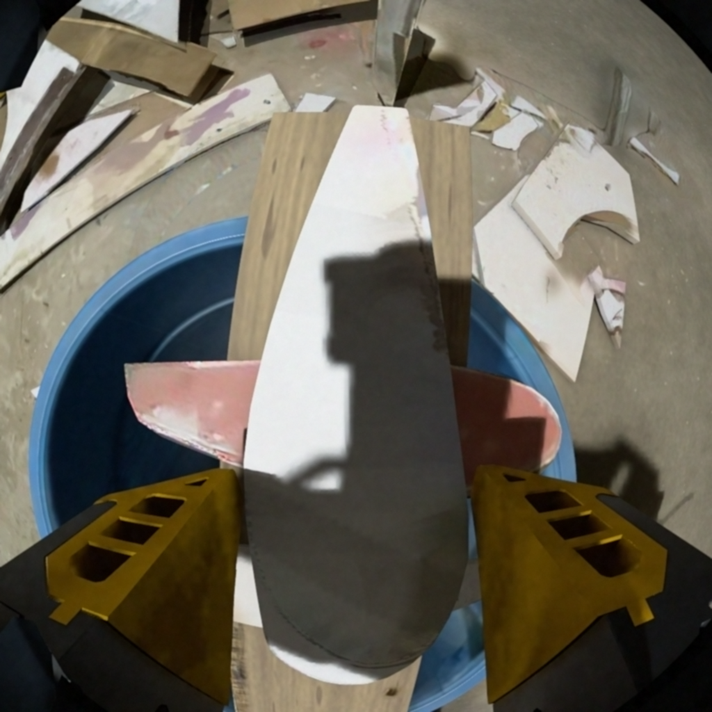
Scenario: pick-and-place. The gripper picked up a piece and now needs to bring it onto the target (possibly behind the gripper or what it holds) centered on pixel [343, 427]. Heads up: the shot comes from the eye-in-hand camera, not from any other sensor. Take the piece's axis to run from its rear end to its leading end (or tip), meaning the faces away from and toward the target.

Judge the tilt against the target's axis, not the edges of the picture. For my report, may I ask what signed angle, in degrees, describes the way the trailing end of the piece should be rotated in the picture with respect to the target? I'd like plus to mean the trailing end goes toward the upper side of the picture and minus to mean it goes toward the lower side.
+9°
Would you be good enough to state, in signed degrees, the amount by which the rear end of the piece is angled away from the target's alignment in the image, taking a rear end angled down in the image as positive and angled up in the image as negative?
+9°
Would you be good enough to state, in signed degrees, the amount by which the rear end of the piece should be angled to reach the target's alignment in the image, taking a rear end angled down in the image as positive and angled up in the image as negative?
-9°
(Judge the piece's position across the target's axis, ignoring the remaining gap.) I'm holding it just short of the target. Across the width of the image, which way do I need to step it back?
To the left.
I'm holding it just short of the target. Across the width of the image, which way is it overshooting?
To the right.
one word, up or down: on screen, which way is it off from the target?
down
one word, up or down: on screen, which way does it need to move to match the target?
up
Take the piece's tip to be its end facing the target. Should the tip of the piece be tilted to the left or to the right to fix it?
The tip should be tilted to the left.
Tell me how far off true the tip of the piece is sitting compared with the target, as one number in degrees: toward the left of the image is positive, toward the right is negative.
-3°
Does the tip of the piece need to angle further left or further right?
Further left
